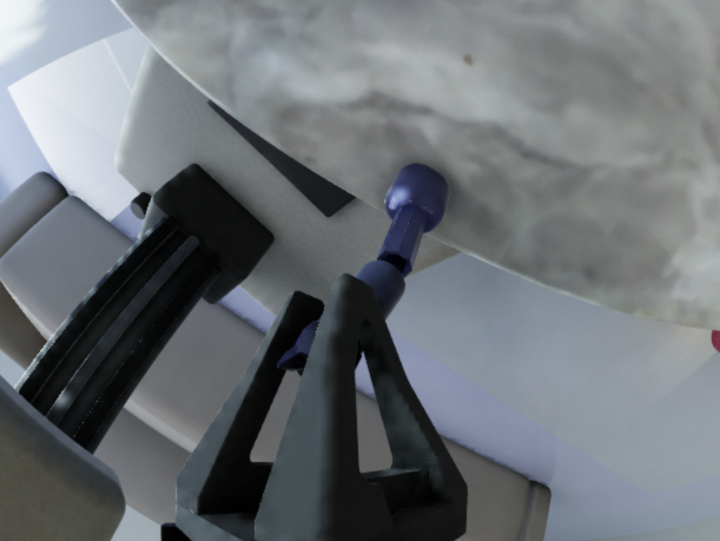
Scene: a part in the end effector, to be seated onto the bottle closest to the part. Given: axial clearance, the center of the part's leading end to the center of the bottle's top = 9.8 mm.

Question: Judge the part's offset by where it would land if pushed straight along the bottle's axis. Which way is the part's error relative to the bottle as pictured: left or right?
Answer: Left
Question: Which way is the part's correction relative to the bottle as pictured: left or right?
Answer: Right
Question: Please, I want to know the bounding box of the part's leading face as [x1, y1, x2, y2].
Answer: [360, 259, 405, 302]
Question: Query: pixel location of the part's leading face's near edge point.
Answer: (390, 262)
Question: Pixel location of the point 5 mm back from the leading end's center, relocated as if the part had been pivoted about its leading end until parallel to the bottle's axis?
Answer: (378, 290)
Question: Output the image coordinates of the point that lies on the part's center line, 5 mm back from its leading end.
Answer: (377, 288)
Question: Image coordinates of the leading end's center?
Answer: (382, 281)
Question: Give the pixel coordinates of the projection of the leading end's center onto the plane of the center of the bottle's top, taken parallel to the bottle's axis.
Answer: (388, 266)
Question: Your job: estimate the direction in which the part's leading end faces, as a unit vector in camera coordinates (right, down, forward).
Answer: [0.47, -0.49, 0.74]
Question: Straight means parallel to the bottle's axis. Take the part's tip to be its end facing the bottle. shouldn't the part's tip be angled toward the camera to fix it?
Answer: yes
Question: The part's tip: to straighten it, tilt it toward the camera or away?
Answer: Toward, by 11°.
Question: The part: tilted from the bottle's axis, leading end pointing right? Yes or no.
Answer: Yes
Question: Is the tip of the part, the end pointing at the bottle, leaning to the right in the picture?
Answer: Yes
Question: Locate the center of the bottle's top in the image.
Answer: (394, 264)
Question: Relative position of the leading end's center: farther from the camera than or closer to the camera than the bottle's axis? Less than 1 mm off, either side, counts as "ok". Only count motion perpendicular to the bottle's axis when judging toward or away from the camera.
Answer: Farther
